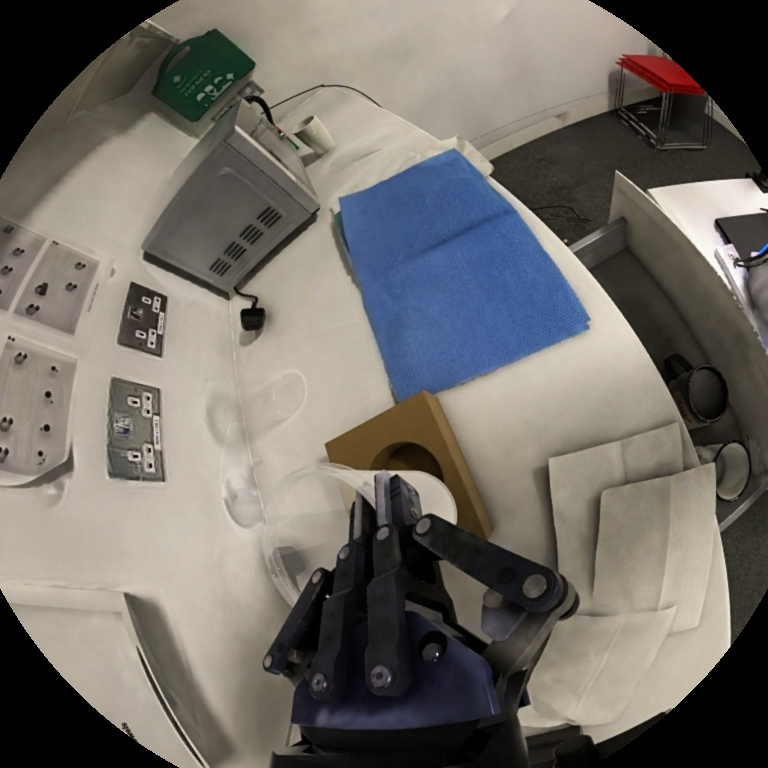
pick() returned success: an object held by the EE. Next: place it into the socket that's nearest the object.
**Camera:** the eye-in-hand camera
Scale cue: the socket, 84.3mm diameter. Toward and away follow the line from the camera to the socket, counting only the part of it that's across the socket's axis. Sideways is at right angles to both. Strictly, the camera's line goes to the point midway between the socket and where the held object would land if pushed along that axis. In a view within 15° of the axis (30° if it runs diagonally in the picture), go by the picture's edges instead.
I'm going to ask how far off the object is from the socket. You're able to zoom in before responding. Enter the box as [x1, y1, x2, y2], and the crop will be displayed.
[220, 330, 540, 650]
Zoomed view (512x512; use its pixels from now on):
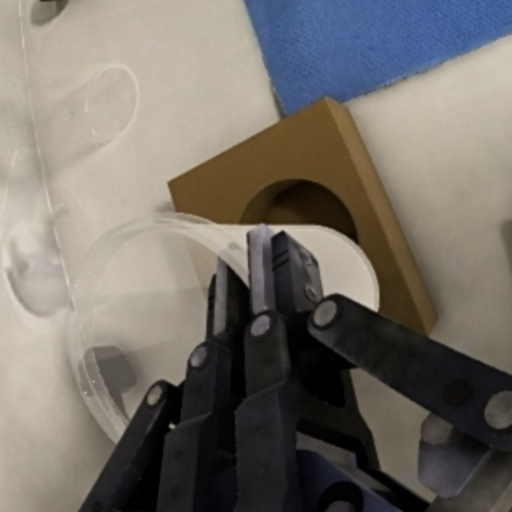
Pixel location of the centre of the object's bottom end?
(310, 294)
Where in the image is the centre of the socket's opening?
(293, 244)
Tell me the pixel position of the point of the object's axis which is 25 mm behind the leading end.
(292, 303)
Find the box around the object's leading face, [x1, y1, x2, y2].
[248, 225, 379, 359]
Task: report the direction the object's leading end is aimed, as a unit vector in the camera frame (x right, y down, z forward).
[0.47, 0.20, 0.86]
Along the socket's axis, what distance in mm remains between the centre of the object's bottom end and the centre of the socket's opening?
27.9 mm
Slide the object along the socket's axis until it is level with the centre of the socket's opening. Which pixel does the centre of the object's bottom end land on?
(328, 285)
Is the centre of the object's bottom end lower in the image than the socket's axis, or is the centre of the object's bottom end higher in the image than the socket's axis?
lower
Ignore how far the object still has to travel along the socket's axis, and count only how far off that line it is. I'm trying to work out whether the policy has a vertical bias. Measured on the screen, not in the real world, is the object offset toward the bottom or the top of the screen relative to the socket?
Bottom
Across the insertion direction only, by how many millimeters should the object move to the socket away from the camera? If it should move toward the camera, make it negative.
+13.1 mm
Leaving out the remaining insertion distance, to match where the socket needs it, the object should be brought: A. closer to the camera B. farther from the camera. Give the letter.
B
